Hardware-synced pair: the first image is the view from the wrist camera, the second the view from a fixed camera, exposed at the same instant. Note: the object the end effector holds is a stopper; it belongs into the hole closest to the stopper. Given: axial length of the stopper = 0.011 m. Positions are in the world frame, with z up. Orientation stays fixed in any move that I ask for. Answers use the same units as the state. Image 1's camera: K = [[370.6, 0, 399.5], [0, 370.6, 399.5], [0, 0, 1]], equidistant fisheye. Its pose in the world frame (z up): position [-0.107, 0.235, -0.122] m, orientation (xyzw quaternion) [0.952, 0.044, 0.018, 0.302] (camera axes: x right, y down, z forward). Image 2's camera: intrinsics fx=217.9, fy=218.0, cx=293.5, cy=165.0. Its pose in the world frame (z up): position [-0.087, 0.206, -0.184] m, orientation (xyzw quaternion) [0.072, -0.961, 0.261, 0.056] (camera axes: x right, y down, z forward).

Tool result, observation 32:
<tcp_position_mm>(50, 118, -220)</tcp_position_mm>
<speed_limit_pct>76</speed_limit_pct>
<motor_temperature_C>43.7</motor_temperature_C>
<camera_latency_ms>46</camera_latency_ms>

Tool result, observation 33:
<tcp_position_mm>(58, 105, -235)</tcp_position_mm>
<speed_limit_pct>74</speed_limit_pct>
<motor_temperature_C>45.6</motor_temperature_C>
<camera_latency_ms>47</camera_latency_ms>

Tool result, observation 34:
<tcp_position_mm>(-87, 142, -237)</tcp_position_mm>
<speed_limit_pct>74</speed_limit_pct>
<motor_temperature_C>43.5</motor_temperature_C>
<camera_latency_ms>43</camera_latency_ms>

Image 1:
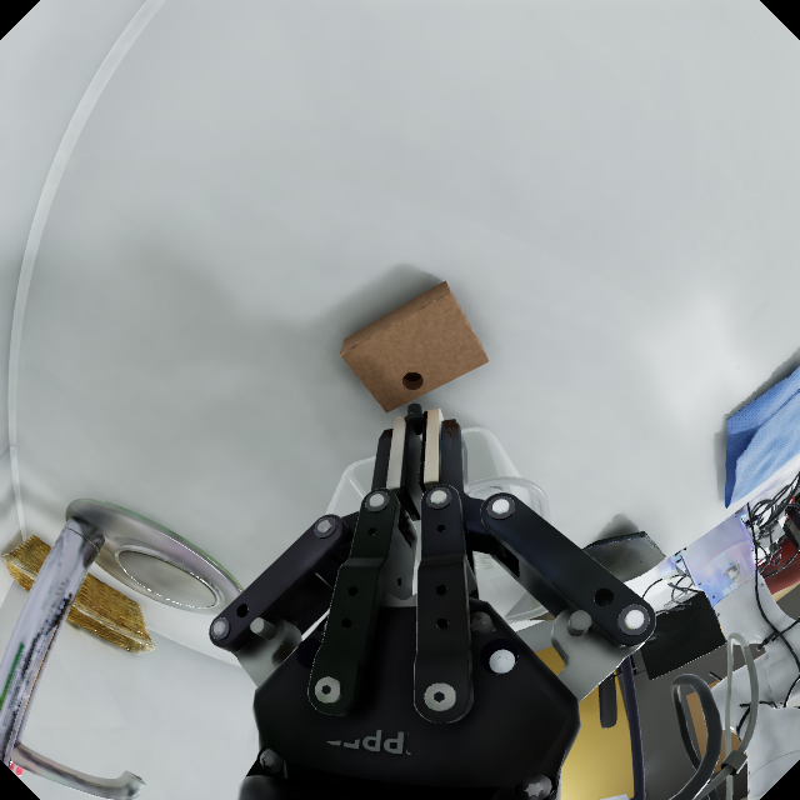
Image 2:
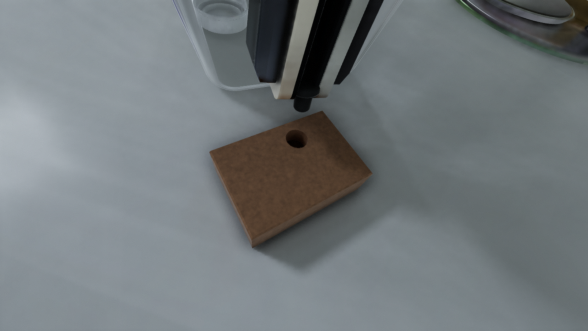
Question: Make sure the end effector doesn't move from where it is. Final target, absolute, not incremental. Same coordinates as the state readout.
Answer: (-87, 142, -237)

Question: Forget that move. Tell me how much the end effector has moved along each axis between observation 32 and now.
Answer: (-137, 24, -17)
